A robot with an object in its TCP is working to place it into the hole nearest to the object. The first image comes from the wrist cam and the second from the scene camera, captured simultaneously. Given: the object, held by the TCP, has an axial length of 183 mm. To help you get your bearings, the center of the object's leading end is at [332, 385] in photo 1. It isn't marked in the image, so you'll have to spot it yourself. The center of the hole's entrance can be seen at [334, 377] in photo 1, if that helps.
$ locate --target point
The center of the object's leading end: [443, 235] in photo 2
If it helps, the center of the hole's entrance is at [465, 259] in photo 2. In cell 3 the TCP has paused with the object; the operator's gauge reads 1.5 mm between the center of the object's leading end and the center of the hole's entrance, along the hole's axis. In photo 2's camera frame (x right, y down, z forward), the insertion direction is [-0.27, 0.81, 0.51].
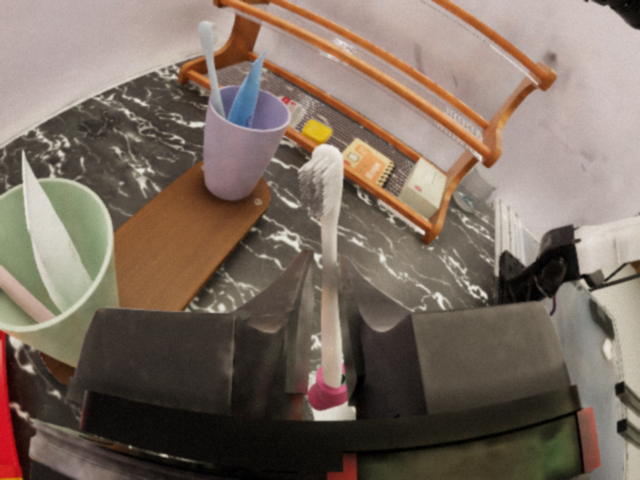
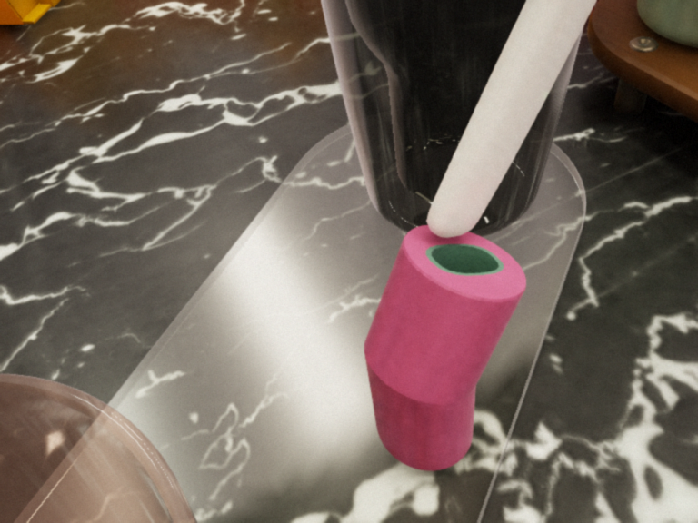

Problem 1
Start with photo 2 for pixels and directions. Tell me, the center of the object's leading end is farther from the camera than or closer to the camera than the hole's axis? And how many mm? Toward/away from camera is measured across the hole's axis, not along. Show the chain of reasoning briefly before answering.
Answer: Photo 2: leading end at [443, 235], hole at [465, 259]
Photo 1: leading end at [332, 385], hole at [334, 377]
Let g be the gap along the axis, d the offset away from photo 2's camera, and s the offset to the right in photo 2
s ≈ -6.4 mm
In photo 2 it looks 3.0 mm out along the axis: 0.89 g + 0.46 d + 0.01 s = 3.0
In photo 1 it looks -2.0 mm across the axis (right is positive): -0.96 d - 0.28 s = -2.0
Solving: g = 1.4 mm, d = 4.0 mm
Final answer: farther, 4.0 mm

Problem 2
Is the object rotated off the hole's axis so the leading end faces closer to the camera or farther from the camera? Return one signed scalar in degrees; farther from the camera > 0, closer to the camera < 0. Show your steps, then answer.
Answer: Leading end at [443, 235]
50 mm back along its center line: [551, 20]
If it were straight, that would be at [535, 12]
The difference has a component of 1.3 px closer to the camera
At about 0.69 px/mm, that's 1.3 / 0.69 = 1.9 mm
Its rear end leans asin(1.9 / 50) = 2° that way, so its leading end points farther from the camera
Final answer: 2

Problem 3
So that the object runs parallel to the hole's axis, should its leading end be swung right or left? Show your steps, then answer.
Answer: Leading end at [443, 235]
50 mm back along its center line: [551, 20]
If it were straight, that would be at [535, 12]
The difference has a component of 17.7 px right
At about 5.44 px/mm, that's 17.7 / 5.44 = 3.3 mm
Its rear end leans asin(3.3 / 50) = 4° that way, so its leading end points left
Final answer: right
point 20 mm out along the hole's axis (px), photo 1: [334, 366]
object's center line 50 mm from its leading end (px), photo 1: [331, 352]
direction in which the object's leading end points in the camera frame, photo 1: [0.04, 0.77, 0.64]
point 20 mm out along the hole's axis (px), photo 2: [500, 180]
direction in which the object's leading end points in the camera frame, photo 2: [-0.31, 0.77, 0.55]
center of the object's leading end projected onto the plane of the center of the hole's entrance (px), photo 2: [441, 240]
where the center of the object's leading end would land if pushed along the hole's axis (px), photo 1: [332, 385]

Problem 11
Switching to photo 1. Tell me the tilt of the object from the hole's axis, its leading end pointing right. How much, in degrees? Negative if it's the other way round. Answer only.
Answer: -1
